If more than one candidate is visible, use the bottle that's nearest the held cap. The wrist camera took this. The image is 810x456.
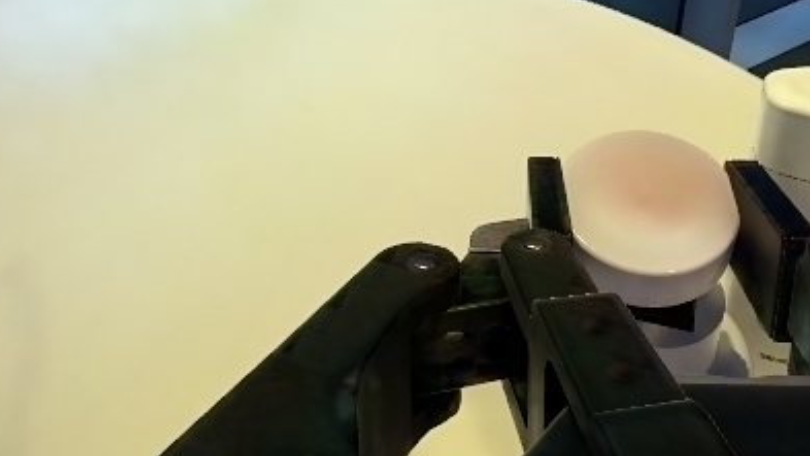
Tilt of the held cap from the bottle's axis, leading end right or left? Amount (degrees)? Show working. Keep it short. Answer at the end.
Leading end at [640, 229]
10 mm back along its center line: [645, 201]
If it were straight, that would be at [644, 195]
The difference has a component of 1.8 px right
At about 4.69 px/mm, that's 1.8 / 4.69 = 0.4 mm
Its upper end leans asin(0.4 / 10) = 2° that way, so its leading end points left
Answer: left, 2 deg

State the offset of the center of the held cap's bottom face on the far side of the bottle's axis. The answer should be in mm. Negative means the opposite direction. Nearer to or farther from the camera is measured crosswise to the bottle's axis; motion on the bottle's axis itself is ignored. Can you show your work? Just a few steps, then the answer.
Leading end at [640, 229], bottle at [653, 289]
Gap along the axis ≈ 24.4 mm
Pushed straight on, it lands at [631, 303]
Its miss has a component of 17.5 px closer to the camera
Scale that way ≈ 3.09 px/mm
Offset = 17.5 / 3.09 = 5.7 mm
Answer: -5.7

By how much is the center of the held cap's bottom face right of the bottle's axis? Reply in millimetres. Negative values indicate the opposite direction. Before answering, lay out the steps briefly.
Leading end at [640, 229], bottle at [653, 289]
Gap along the axis ≈ 24.4 mm
Pushed straight on, it lands at [631, 303]
Its miss has a component of 19.6 px left
Scale that way ≈ 4.18 px/mm
Offset = 19.6 / 4.18 = 4.7 mm
Answer: -4.7

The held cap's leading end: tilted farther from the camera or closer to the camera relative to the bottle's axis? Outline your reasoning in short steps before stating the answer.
If it were straight, the held cap would be seen about 47° from end-on
It's seen about 37° from end-on
Its upper end leans 47 - 37 = 10° closer to the camera, so its leading end points farther from the camera
Answer: farther
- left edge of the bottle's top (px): [583, 276]
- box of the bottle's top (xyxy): [583, 239, 724, 348]
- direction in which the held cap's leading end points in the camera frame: [0.02, 0.74, 0.67]
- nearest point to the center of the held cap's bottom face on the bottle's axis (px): [663, 215]
